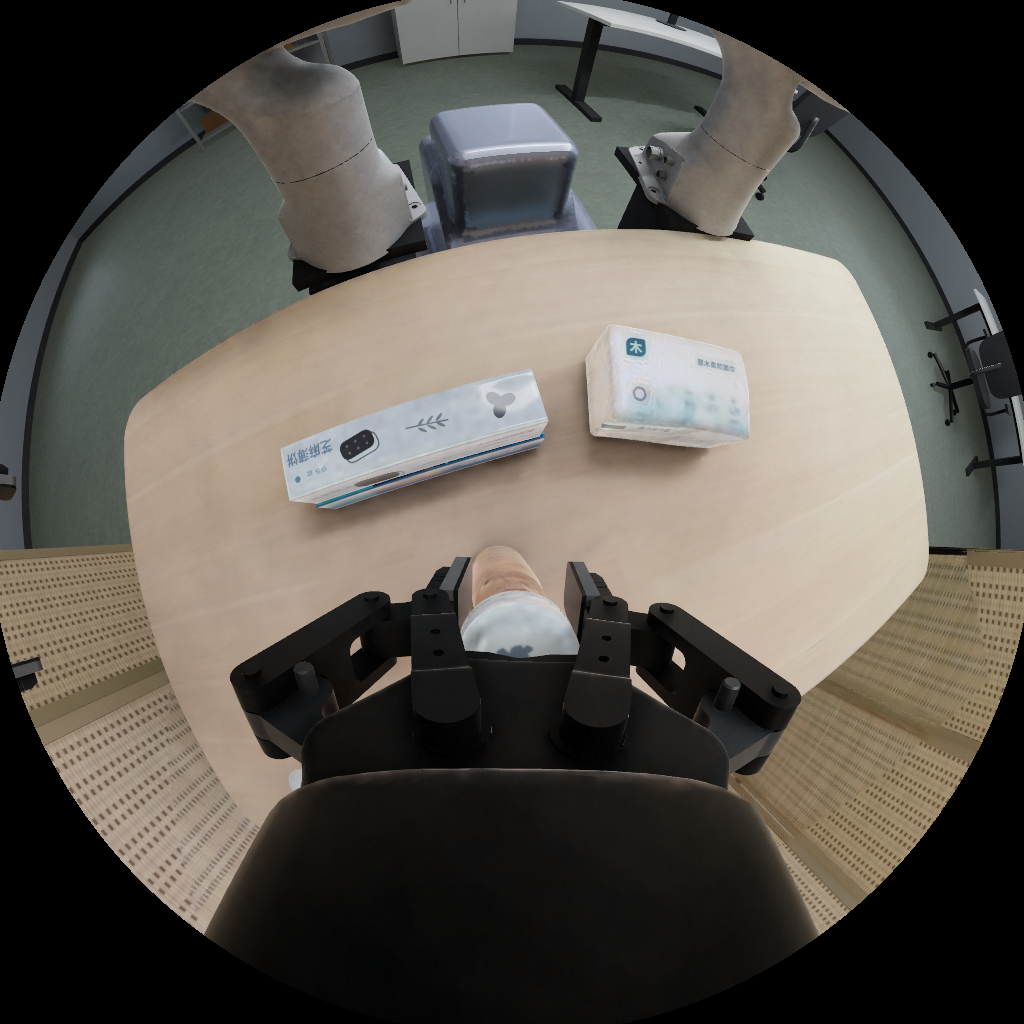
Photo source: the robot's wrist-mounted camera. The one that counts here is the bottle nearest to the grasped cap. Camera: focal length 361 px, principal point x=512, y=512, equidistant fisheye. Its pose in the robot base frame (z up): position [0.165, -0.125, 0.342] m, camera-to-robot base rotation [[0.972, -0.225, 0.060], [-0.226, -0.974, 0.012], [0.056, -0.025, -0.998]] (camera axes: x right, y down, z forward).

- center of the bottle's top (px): x=515, y=619
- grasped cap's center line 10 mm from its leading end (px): x=517, y=655
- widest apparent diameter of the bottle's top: 65 px
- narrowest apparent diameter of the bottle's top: 61 px
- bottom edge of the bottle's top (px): x=515, y=650
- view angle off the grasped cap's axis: 18°
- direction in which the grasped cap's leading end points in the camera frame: [-0.01, 0.05, 1.00]
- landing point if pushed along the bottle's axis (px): x=508, y=605
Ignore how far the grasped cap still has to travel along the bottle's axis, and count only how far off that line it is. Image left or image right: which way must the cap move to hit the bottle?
Image right
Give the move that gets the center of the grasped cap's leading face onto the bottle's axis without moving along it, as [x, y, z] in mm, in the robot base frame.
[1.8, -8.9, 0.0]
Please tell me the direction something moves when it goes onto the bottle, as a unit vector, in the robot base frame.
[0.00, 0.00, -1.00]
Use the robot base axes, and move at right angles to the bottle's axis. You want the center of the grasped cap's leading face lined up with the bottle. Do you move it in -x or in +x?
+x
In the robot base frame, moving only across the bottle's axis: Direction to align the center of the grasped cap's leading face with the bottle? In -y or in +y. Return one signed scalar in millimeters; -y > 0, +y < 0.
+9
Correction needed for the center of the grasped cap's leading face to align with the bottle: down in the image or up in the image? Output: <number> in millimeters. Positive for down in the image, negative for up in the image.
+8
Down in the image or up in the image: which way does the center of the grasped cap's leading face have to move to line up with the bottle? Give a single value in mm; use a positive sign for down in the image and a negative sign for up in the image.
+8
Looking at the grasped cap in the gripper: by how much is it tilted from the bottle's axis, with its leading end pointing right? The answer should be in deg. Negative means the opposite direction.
+3
